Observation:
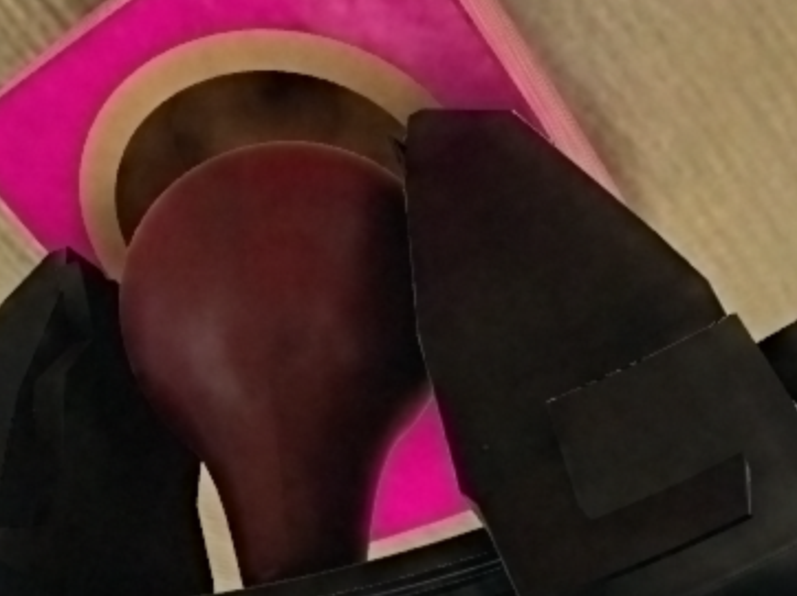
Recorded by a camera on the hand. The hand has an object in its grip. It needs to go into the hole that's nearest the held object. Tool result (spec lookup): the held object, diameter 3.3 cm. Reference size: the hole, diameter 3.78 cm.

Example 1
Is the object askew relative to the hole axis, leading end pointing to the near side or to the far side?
Near side
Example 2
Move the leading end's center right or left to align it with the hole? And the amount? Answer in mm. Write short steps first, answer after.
Leading end at (285, 244), hole at (276, 225)
Gap along the axis ≈ 4.2 mm
Pushed straight in, it lands at (290, 222)
Its miss has a component of 13.3 px right
Scale that way ≈ 8.98 px/mm
Offset = 13.3 / 8.98 = 1.5 mm
=> Left, 1.5 mm
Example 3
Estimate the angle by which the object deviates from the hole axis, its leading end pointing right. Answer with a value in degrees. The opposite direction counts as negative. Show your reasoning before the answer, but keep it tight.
Leading end at (285, 244)
30 mm back along its center line: (298, 490)
If it were straight, that would be at (229, 459)
The difference has a component of 77.0 px right
At about 12.87 px/mm, that's 77.0 / 12.87 = 6.0 mm
Its rear end leans asin(6.0 / 30) = 12° that way, so its leading end points left
=> -12
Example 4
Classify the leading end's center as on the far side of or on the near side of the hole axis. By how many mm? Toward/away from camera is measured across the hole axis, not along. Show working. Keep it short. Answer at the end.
Leading end at (285, 244), hole at (276, 225)
Gap along the axis ≈ 4.2 mm
Pushed straight in, it lands at (290, 222)
Its miss has a component of 6.0 px to the near side
Scale that way ≈ 7.26 px/mm
Offset = 6.0 / 7.26 = 0.8 mm
=> Near side, 0.8 mm
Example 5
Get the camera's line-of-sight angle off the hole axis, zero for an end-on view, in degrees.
35°
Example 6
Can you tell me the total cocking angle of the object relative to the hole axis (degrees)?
13°
